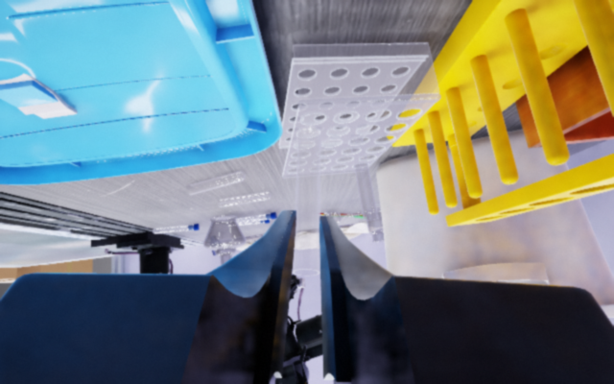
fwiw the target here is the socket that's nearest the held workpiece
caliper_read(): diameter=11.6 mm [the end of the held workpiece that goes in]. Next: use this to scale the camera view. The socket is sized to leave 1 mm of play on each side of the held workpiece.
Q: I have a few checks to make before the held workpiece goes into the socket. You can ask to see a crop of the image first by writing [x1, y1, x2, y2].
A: [250, 90, 380, 220]
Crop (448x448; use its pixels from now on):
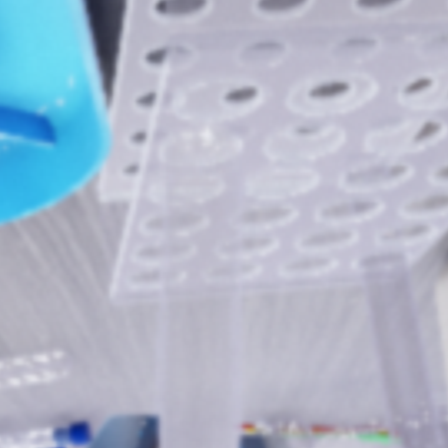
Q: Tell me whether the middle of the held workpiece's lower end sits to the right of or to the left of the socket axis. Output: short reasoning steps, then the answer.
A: Leading end at (204, 129), socket at (217, 102)
Gap along the axis ≈ 4.5 mm
Pushed straight in, it lands at (200, 102)
Its miss has a component of 16.8 px to the left
Scale that way ≈ 6.39 px/mm
Offset = 16.8 / 6.39 = 2.6 mm
Answer: Left
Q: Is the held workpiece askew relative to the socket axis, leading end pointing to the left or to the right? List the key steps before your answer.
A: Leading end at (204, 129)
50 mm back along its center line: (197, 422)
If it were straight, that would be at (247, 446)
The difference has a component of 43.3 px to the left
At about 7.12 px/mm, that's 43.3 / 7.12 = 6.1 mm
Its back end leans asin(6.1 / 50) = 7° that way, so its leading end points to the right
Answer: Right
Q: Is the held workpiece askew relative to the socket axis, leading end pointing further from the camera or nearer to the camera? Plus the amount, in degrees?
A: Further, 16°
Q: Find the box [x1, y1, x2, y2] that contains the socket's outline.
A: [175, 82, 261, 121]
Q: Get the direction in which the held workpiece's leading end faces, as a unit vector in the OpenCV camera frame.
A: [0.02, -0.88, 0.47]
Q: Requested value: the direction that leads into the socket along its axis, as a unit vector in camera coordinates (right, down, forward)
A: [-0.12, -0.97, 0.22]
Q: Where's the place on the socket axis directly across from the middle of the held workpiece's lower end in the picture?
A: (221, 128)
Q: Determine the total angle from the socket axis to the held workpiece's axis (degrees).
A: 17°
